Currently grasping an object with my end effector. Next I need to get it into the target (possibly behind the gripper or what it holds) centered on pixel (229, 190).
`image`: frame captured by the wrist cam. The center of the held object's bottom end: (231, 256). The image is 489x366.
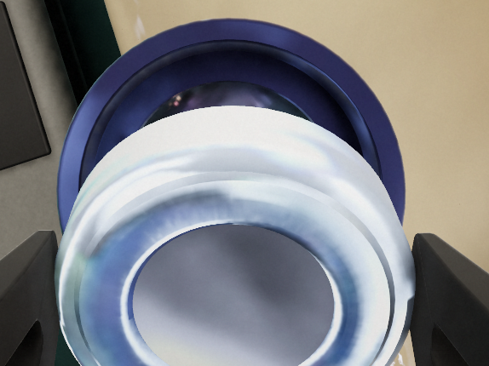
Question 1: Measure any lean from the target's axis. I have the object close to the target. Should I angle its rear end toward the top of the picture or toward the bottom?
Top
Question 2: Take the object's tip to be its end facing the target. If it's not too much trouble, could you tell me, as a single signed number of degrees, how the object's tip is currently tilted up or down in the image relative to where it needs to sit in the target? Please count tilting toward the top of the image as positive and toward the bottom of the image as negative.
+27.1°
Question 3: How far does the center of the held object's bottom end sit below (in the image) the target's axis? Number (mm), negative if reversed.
10.8
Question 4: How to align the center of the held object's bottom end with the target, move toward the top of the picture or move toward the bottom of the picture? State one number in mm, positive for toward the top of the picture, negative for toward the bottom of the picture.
10.8
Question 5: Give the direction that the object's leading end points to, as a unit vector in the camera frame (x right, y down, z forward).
[0.04, -0.42, 0.90]
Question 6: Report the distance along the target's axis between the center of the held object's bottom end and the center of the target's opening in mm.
Hard to tell from nearly end-on: about 12 to 28 mm. A look from the side would settle it.
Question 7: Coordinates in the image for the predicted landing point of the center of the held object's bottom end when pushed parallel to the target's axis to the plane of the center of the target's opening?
(230, 243)
